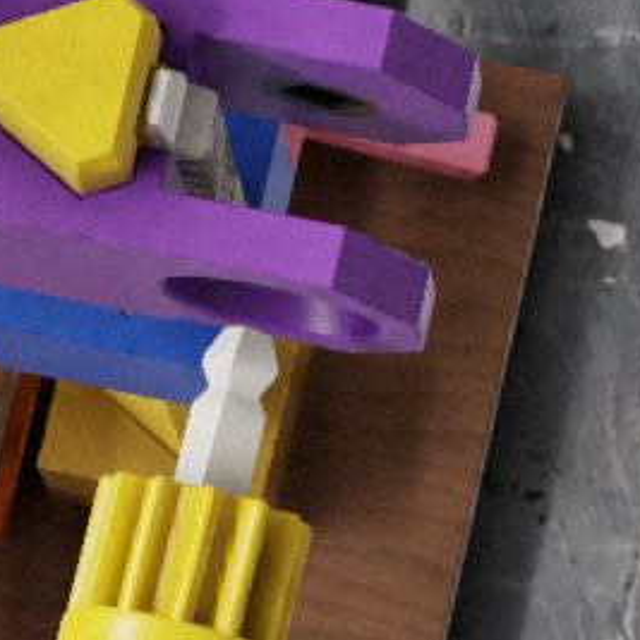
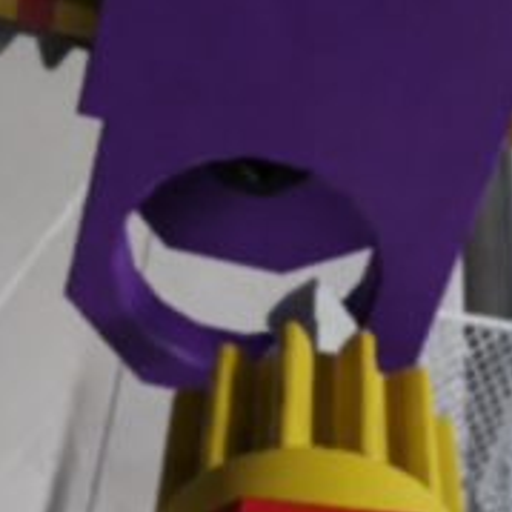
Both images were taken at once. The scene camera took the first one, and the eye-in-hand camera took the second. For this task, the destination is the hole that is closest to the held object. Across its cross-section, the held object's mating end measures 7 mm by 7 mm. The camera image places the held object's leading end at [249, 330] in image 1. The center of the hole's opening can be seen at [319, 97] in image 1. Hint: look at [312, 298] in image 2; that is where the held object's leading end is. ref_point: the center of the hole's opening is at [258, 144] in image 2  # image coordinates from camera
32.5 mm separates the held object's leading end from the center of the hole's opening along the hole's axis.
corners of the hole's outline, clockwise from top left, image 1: [279, 91], [307, 85], [360, 103], [332, 109]
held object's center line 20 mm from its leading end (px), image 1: [211, 484]
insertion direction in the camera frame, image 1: [0.21, -0.96, 0.16]
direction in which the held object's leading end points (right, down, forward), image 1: [0.23, -0.96, 0.15]
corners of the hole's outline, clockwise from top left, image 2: [215, 142], [259, 106], [301, 145], [258, 180]
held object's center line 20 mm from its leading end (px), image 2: [309, 419]
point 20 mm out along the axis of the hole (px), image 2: [250, 230]
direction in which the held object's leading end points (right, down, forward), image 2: [0.03, -0.48, 0.87]
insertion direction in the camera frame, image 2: [0.03, -0.50, 0.86]
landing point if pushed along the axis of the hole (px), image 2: [315, 147]
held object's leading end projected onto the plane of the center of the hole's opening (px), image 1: [304, 81]

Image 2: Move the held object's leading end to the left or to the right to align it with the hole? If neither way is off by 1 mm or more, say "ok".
left

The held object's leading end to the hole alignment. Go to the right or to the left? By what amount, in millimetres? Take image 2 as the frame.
7.3 mm left

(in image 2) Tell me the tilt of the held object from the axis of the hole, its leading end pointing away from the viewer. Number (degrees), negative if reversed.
1

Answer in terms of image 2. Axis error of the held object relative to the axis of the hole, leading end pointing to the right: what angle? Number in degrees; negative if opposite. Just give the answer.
0

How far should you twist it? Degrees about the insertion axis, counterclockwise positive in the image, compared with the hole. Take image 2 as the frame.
+6
